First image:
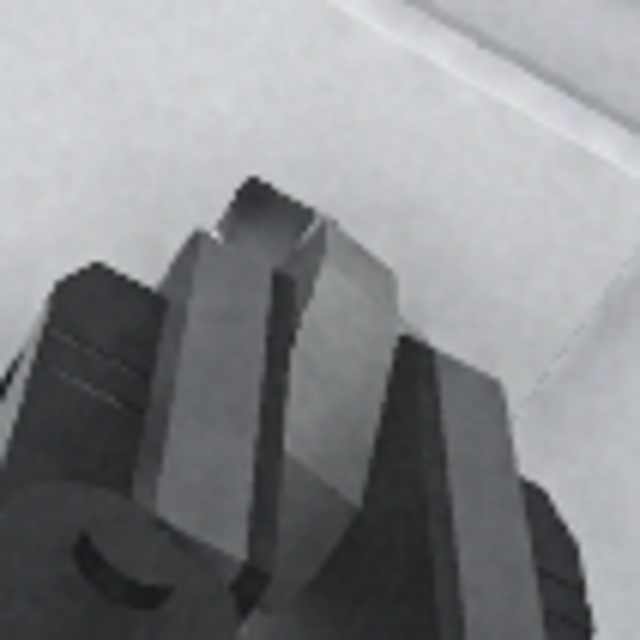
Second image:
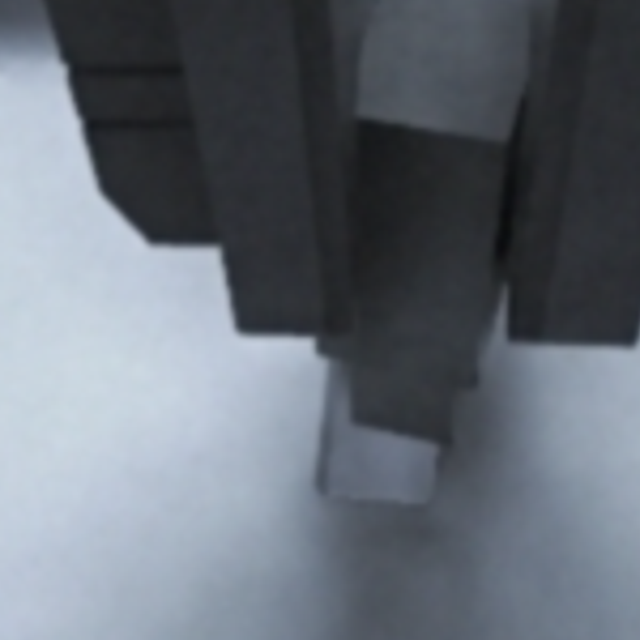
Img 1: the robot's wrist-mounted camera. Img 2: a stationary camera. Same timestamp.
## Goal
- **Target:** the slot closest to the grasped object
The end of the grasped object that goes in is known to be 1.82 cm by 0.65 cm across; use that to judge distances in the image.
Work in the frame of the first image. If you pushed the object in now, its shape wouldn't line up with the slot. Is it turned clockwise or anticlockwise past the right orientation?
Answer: It's turned clockwise past it.
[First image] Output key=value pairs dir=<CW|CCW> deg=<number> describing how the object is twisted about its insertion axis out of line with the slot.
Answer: dir=CW deg=10
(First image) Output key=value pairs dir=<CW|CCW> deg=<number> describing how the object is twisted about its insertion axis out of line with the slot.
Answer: dir=CW deg=10
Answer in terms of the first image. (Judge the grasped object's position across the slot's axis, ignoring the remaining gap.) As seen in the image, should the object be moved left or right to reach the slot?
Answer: Left
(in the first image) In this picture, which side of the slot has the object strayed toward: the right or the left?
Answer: It has strayed toward the right.
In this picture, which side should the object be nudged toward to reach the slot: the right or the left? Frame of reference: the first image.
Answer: It should be nudged toward the left.
